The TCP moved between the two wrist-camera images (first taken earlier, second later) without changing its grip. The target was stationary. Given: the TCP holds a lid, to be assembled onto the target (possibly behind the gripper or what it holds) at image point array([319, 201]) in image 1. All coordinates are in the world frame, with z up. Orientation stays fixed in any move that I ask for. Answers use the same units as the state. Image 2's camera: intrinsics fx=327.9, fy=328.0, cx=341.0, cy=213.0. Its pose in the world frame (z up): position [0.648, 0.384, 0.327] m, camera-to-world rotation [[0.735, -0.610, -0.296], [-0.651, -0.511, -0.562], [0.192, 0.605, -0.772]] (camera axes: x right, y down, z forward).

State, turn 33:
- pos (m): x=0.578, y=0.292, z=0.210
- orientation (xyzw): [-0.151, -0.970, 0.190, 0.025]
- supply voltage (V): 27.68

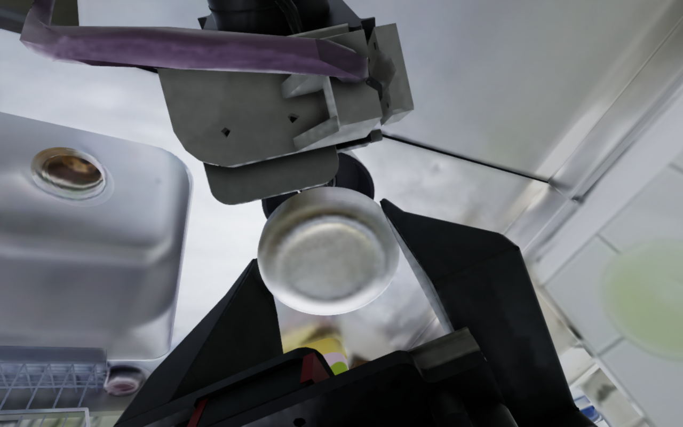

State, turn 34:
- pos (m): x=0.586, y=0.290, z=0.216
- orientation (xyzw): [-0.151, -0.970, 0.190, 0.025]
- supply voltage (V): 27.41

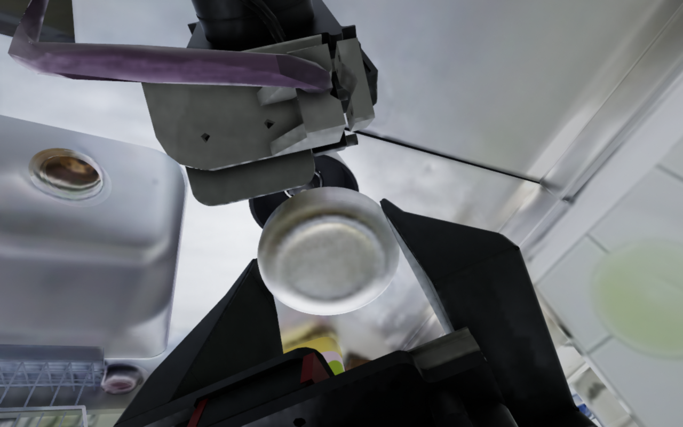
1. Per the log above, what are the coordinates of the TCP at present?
x=0.586, y=0.290, z=0.216
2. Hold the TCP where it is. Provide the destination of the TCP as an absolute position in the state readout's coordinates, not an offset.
x=0.586, y=0.290, z=0.216
